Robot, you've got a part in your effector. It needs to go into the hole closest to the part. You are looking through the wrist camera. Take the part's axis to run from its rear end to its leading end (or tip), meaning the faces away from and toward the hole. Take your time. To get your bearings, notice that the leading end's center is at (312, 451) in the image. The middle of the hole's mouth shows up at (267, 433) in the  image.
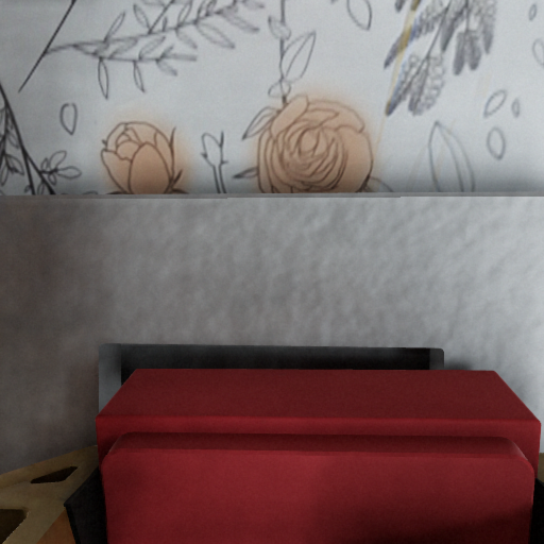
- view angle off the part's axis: 29.0 degrees

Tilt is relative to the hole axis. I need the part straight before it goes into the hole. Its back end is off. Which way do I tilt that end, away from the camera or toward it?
Toward the camera.

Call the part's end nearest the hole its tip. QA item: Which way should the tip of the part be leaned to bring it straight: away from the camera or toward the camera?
The tip should be leaned 9.7° away from the camera.
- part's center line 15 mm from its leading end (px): (312, 501)
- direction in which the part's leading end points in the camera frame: [0.07, -0.19, 0.98]
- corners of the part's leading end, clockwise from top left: (134, 368), (497, 369), (487, 534), (145, 525)
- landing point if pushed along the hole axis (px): (312, 446)
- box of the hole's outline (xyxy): [98, 343, 444, 526]

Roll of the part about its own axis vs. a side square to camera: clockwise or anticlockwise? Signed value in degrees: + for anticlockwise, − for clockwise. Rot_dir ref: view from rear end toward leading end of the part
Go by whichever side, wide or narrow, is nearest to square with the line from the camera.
0.0

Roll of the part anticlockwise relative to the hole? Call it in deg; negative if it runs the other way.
0.6
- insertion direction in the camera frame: [0.08, -0.02, 1.00]
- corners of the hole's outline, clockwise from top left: (98, 343), (444, 348), (442, 526), (99, 513)
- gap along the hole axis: 3.0 mm

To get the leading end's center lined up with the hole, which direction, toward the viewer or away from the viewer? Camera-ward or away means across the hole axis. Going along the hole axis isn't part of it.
toward

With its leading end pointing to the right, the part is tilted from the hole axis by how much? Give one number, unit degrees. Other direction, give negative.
-1.7

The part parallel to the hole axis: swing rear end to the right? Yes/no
no
